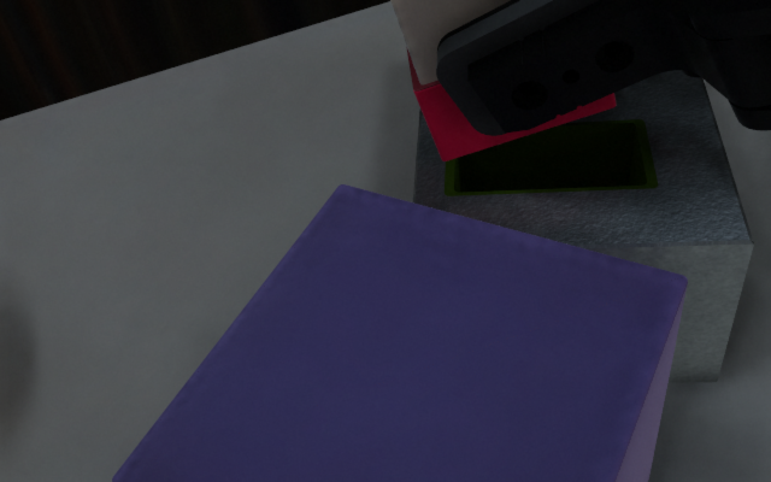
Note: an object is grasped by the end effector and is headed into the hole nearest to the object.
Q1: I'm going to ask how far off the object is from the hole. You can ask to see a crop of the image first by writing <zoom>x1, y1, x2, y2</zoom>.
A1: <zoom>200, 0, 660, 460</zoom>
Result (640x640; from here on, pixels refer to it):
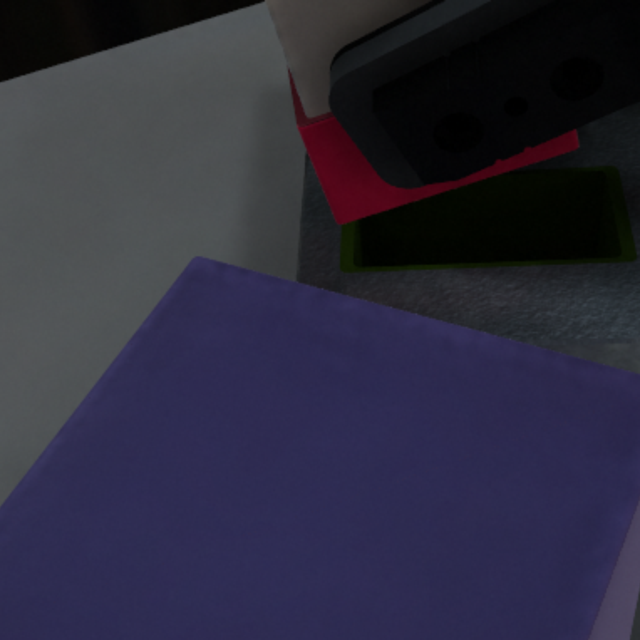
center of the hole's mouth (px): [482, 217]
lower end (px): [445, 153]
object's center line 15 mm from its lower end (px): [422, 75]
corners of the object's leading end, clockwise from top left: [324, 158], [551, 82], [581, 149], [337, 226]
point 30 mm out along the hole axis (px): [484, 58]
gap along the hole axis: 14 mm
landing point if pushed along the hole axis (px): [446, 222]
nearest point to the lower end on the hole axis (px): [483, 148]
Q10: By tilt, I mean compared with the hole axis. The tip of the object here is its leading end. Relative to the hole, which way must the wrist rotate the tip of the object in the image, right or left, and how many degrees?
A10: Left, 12.6 degrees
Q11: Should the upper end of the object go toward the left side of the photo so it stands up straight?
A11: No
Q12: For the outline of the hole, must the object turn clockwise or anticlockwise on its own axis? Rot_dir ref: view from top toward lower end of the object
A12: clockwise
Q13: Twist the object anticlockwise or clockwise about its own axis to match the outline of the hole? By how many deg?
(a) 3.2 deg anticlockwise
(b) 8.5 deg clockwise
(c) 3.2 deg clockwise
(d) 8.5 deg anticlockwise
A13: b
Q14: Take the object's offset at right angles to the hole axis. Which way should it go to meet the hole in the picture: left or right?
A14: Right
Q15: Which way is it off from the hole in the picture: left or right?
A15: Left
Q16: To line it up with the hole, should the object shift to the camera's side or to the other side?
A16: the other side
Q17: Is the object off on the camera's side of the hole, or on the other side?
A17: the camera's side
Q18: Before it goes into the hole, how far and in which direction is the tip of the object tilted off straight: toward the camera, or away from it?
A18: 2.2° away from the camera
